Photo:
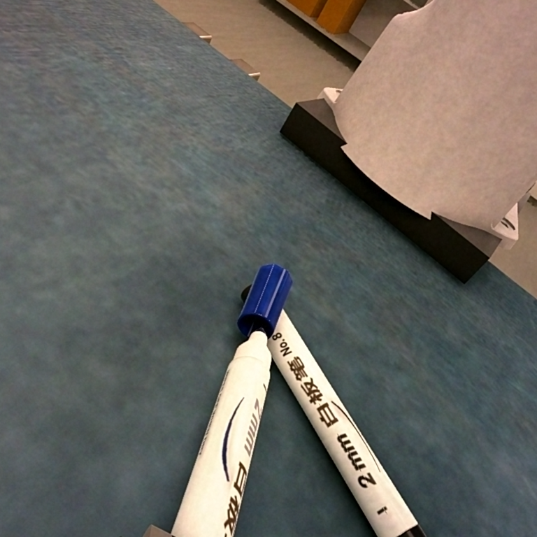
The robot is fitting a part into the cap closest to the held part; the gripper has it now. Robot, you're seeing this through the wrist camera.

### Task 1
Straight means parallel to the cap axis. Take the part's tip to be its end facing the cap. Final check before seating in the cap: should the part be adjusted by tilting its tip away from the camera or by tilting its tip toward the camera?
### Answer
It should be adjusted by tilting its tip 11° toward the camera.
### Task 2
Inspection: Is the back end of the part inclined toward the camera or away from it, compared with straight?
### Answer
The back end is inclined 11° toward the camera.
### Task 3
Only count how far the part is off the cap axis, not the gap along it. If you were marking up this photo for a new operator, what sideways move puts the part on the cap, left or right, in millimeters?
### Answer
Left, 2 mm
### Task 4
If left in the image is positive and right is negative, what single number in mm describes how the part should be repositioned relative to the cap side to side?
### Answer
+2 mm
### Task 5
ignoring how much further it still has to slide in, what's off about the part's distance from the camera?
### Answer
it's too close
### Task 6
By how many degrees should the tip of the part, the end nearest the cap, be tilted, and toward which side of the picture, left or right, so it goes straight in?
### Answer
3° to the right
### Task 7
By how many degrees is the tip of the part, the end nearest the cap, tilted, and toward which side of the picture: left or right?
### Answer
3° to the left
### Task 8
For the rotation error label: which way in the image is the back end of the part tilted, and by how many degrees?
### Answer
Right, 3°
